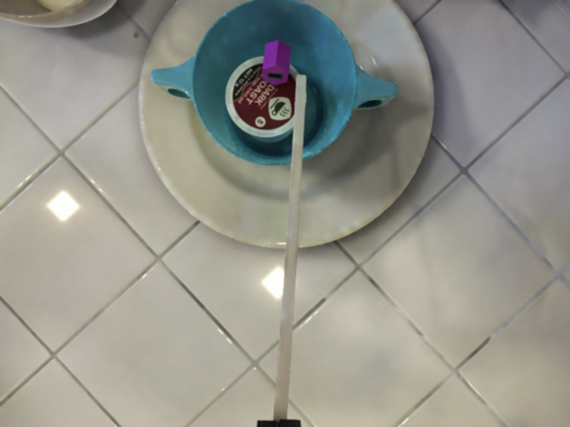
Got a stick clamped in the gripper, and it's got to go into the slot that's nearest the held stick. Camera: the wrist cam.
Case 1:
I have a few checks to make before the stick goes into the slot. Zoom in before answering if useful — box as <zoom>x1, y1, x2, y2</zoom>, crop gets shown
<zoom>240, 30, 350, 140</zoom>
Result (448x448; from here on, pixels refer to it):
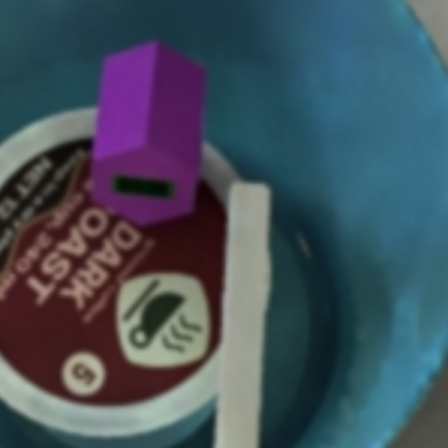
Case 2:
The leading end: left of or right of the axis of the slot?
Right
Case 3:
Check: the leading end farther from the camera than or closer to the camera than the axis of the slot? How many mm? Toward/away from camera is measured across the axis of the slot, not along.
7.9 mm closer
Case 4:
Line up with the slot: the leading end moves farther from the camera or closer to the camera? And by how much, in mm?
7.9 mm farther
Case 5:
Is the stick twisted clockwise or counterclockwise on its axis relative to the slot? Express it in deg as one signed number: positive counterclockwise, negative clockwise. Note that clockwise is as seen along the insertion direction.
0
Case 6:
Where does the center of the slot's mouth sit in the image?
(143, 187)
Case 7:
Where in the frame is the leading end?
(250, 186)
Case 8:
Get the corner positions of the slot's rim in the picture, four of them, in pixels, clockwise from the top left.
(117, 176), (169, 182), (168, 197), (117, 191)
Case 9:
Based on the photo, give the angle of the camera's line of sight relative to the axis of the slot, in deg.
50
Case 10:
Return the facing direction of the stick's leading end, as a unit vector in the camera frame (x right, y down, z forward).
[0.07, -0.95, 0.32]
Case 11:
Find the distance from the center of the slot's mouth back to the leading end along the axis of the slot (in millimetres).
4.9
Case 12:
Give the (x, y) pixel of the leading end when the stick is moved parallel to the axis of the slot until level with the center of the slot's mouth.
(253, 153)
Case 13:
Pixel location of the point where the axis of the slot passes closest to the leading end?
(139, 218)
